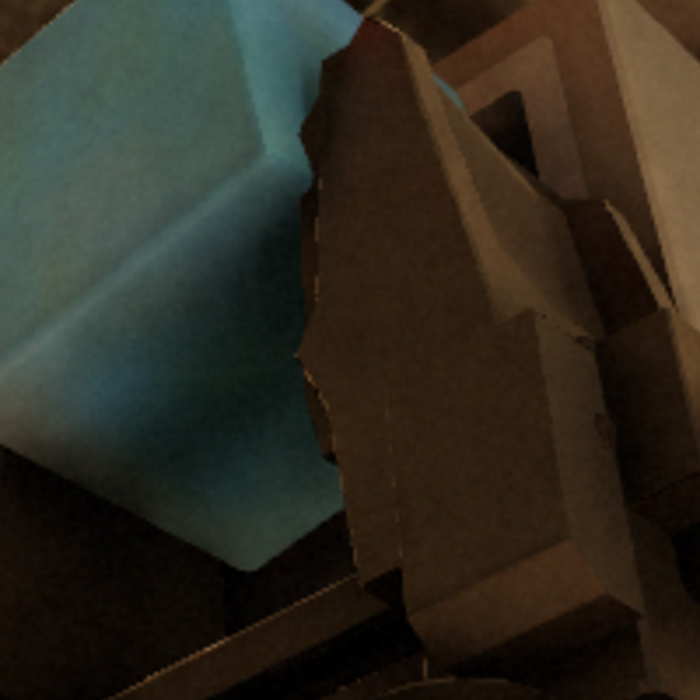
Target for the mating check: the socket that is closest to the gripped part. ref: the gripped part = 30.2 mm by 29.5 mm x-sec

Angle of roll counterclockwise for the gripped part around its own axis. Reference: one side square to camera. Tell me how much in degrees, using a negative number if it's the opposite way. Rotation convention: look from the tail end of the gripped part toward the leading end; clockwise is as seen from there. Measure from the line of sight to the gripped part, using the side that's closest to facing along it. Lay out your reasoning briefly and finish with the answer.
Across its leading end, its midline runs from [221, 433] to [510, 216]
Square to the camera, that would run from [253, 491] to [468, 167]
So it's rolled about 29° clockwise
Final answer: -29

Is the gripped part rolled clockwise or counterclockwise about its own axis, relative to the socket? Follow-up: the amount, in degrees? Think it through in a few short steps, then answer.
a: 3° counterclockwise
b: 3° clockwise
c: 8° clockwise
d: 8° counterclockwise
Across its leading end, its midline runs from [221, 433] to [510, 216]
Matched to the socket, that would run from [218, 413] to [516, 236]
So it's rolled about 8° counterclockwise
Final answer: d

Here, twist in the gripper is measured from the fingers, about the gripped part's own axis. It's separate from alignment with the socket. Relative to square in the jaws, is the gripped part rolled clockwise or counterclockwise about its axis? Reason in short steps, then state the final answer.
Across its leading end, its midline runs from [221, 433] to [510, 216]
Square in the fingers, that would run from [218, 410] to [516, 239]
So it's rolled about 9° counterclockwise
Final answer: Counterclockwise

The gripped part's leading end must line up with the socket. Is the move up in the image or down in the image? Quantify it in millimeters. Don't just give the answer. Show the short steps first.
Leading end at [361, 327], socket at [383, 333]
Gap along the axis ≈ 2.3 mm
Pushed straight in, it lands at [380, 340]
Its miss has a component of 7.6 px down in the image
Scale that way ≈ 12.78 px/mm
Offset = 7.6 / 12.78 = 0.6 mm
Final answer: Up, 0.6 mm

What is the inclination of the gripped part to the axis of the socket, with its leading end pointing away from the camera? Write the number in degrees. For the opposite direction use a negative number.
0
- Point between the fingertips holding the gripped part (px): [244, 192]
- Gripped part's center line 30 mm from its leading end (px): [82, 142]
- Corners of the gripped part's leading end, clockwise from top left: [195, 303], [464, 92], [563, 357], [251, 582]
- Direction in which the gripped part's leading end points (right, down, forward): [0.61, 0.48, 0.63]
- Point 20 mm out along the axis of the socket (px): [211, 216]
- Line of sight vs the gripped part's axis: 50°
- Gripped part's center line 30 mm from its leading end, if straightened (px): [84, 141]
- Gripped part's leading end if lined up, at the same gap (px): [365, 320]
